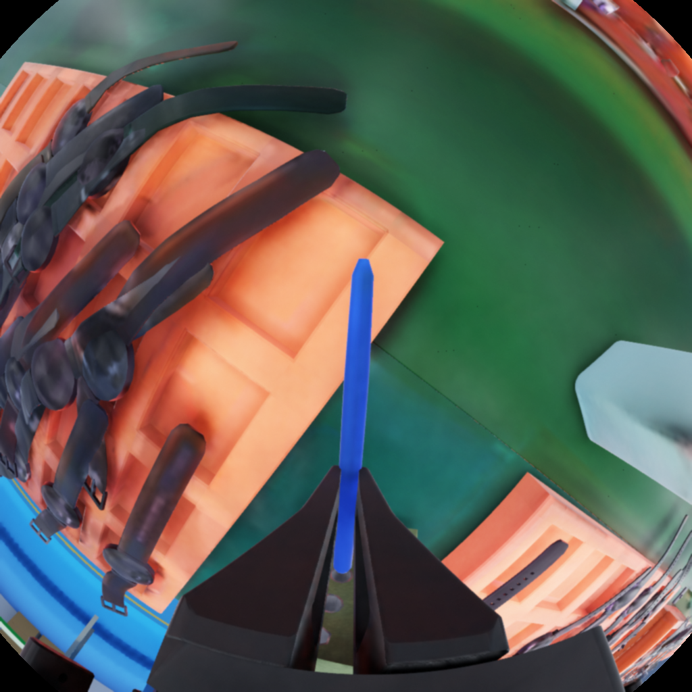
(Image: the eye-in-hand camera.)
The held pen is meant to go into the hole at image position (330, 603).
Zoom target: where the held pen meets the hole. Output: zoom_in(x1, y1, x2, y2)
zoom_in(290, 530, 410, 650)
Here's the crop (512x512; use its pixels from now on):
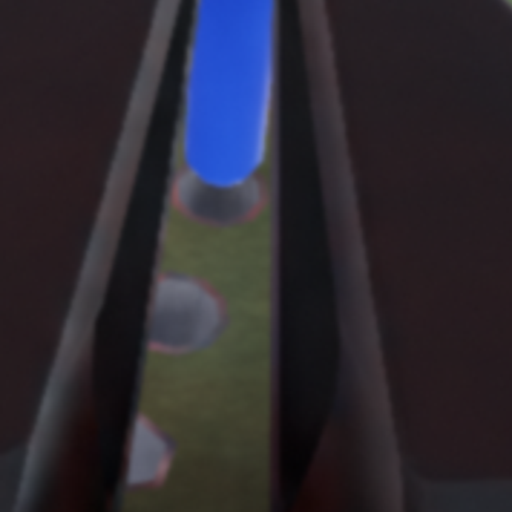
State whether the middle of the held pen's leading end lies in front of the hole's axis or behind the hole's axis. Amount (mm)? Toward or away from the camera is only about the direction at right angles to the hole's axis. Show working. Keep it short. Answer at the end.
Leading end at [222, 167], hole at [173, 312]
Gap along the axis ≈ 15.2 mm
Pushed straight in, it lands at [212, 252]
Its miss has a component of 63.3 px away from the viewer
Scale that way ≈ 6.89 px/mm
Offset = 63.3 / 6.89 = 9.2 mm
Answer: 9.2 mm behind
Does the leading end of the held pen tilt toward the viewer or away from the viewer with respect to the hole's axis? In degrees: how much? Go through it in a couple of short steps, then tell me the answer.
Leading end at [222, 167]
20 mm back along its center line: [232, 36]
If it were straight, that would be at [237, 33]
The difference has a component of 3.7 px toward the viewer
At about 6.84 px/mm, that's 3.7 / 6.84 = 0.5 mm
Its tail end leans asin(0.5 / 20) = 1° that way, so its leading end points away from the viewer
Answer: 1 degree away
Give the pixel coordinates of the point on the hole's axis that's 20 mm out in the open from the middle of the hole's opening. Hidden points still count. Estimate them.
[183, 199]
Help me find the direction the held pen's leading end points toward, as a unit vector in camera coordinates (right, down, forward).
[-0.06, 0.99, 0.15]
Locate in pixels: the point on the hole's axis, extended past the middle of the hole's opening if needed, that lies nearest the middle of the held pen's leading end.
[180, 229]
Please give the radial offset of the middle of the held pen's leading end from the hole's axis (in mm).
9.8
